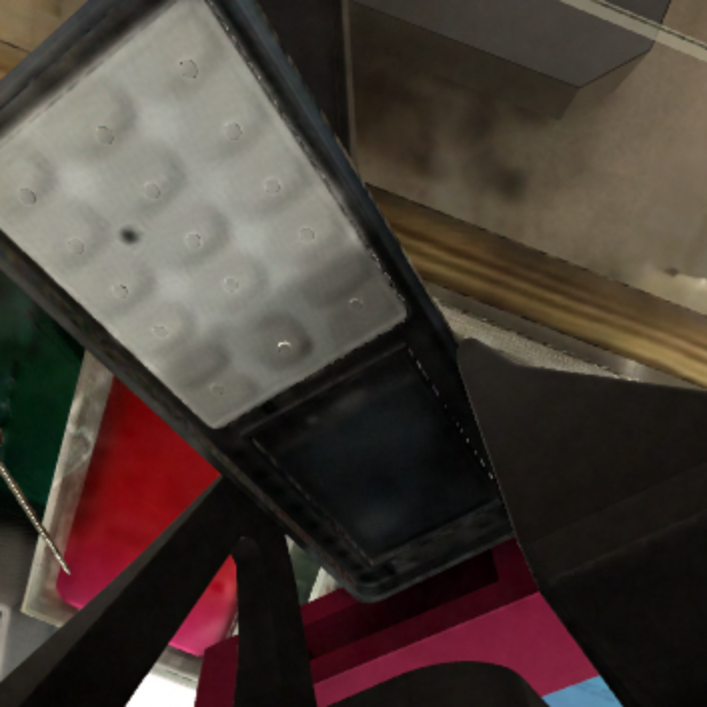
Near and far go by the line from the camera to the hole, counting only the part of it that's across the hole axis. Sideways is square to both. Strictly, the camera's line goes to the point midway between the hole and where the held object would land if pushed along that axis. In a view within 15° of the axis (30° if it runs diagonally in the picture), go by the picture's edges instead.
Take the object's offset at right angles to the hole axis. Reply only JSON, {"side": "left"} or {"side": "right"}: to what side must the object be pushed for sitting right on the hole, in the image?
{"side": "left"}
